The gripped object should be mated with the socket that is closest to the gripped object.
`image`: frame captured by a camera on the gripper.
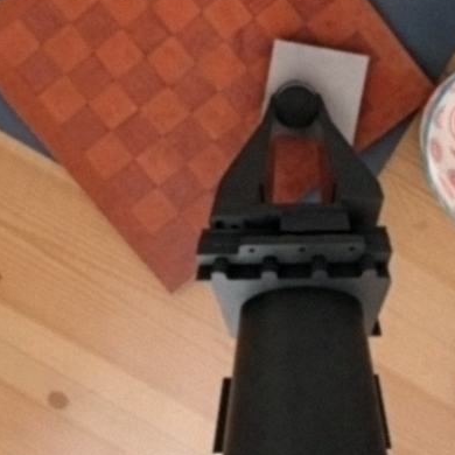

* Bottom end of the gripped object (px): [296, 101]
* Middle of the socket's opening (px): [295, 103]
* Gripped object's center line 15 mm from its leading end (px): [296, 105]
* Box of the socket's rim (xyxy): [273, 80, 318, 125]
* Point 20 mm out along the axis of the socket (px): [295, 109]
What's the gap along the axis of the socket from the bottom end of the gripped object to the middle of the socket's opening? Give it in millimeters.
Unclear from nearly end-on: roughly 0 to 15 mm. A look from the side would settle it.
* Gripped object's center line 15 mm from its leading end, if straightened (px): [296, 105]
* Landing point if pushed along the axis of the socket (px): [296, 100]
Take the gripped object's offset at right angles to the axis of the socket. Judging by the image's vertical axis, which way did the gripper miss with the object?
Up
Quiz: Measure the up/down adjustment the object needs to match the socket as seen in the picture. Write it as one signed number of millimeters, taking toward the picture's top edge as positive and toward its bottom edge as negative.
-2 mm
